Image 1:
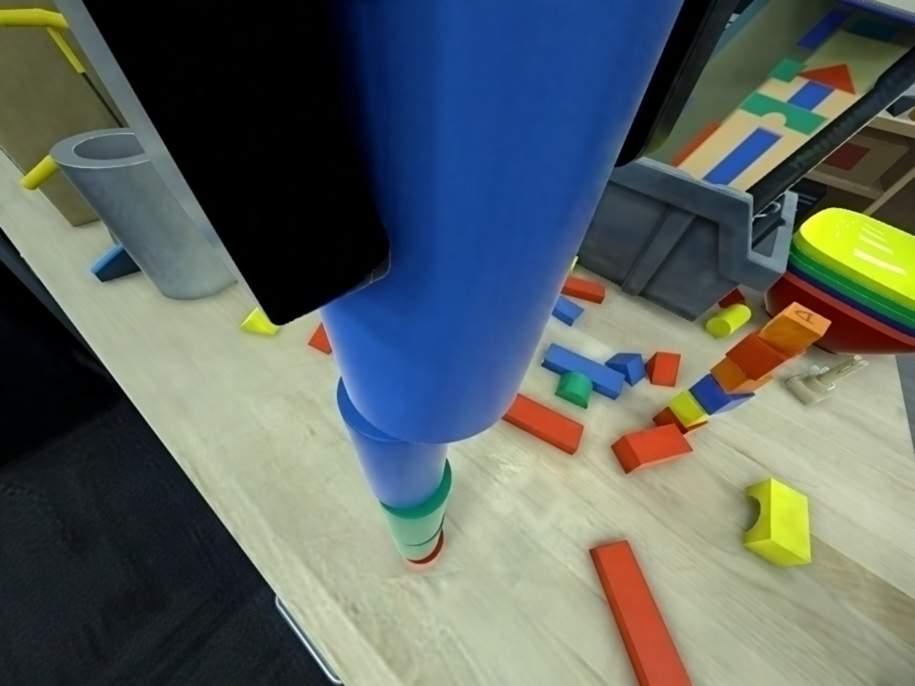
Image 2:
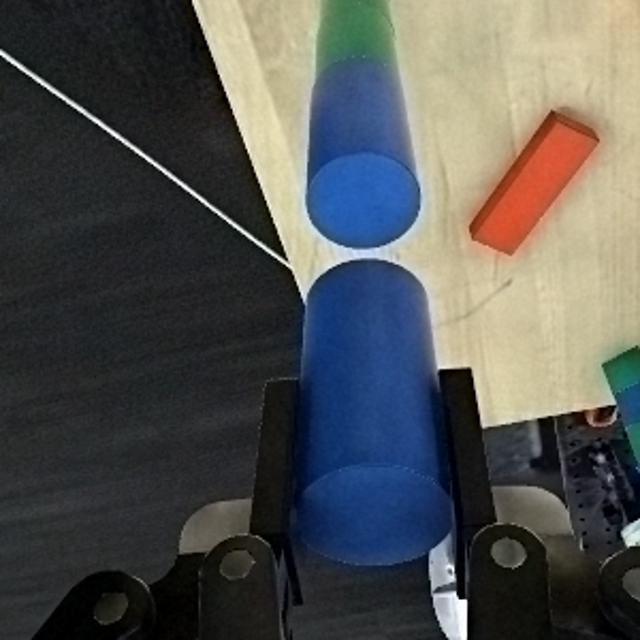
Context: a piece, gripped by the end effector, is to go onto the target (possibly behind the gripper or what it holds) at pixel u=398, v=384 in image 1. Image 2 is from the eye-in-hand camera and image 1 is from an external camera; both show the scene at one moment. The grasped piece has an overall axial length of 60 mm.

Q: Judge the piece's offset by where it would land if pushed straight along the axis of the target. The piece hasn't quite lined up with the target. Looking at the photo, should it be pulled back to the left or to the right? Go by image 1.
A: It should be pulled back to the left.
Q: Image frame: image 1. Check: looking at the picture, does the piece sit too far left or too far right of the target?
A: Too far right
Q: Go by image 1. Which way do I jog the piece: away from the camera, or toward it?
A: away
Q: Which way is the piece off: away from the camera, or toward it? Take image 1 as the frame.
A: toward
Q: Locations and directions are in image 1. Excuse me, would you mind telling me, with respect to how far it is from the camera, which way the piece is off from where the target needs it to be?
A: Too near the camera
